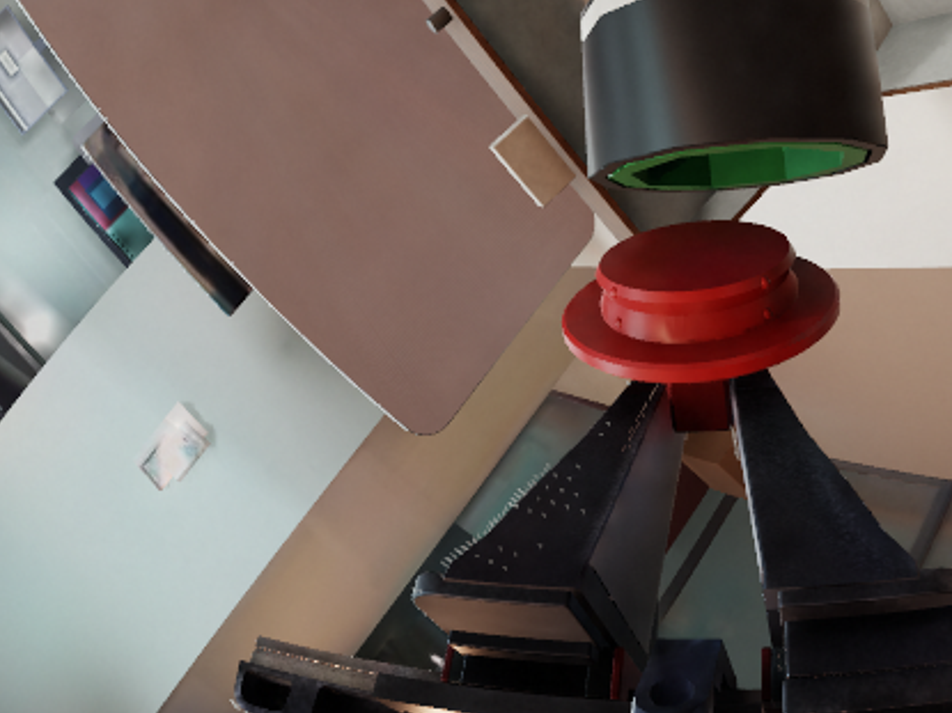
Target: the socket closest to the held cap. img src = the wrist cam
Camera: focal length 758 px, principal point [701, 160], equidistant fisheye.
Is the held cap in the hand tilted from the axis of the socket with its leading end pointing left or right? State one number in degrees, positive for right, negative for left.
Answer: -1

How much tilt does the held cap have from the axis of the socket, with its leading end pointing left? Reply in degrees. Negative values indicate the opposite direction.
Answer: 1

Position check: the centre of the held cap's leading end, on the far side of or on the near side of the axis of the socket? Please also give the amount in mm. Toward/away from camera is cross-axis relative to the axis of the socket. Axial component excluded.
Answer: Unclear from this view: probably between 9.0 mm to the near side and 4.0 mm to the far side. A closer look or another angle would help.

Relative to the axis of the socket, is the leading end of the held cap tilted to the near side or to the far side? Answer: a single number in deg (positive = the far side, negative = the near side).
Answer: -24

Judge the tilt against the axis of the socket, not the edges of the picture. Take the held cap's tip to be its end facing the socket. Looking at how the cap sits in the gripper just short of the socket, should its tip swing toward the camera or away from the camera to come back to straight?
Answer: Its tip should swing 24° away from the camera.
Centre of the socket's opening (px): [739, 170]
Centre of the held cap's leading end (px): [694, 252]
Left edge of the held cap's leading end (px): [593, 261]
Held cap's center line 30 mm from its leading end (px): [709, 378]
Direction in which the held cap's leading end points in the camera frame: [-0.11, -0.96, -0.24]
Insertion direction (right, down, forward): [-0.08, -0.98, 0.17]
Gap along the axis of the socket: 16.0 mm
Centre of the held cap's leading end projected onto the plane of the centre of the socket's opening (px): [688, 174]
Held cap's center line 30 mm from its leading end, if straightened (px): [705, 398]
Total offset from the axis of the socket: 10.6 mm
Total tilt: 24°
